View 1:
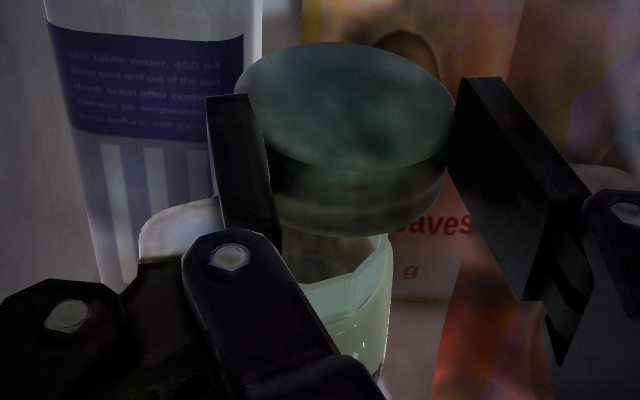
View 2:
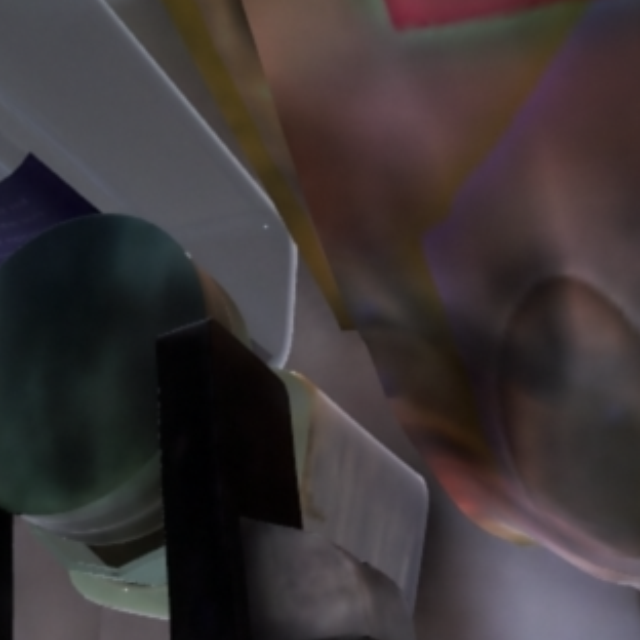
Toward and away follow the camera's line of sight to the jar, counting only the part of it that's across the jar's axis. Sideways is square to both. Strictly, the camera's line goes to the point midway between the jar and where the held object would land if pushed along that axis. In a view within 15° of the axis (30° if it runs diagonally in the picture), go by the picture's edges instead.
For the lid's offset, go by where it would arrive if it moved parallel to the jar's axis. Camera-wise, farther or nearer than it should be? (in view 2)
Nearer

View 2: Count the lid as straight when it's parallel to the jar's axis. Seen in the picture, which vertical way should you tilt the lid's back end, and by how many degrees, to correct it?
Down, 3°

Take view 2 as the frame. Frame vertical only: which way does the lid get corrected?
Toward the bottom

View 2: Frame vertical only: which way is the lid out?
Toward the top

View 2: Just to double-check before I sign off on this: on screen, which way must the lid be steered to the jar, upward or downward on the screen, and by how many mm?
Downward, 8.7 mm
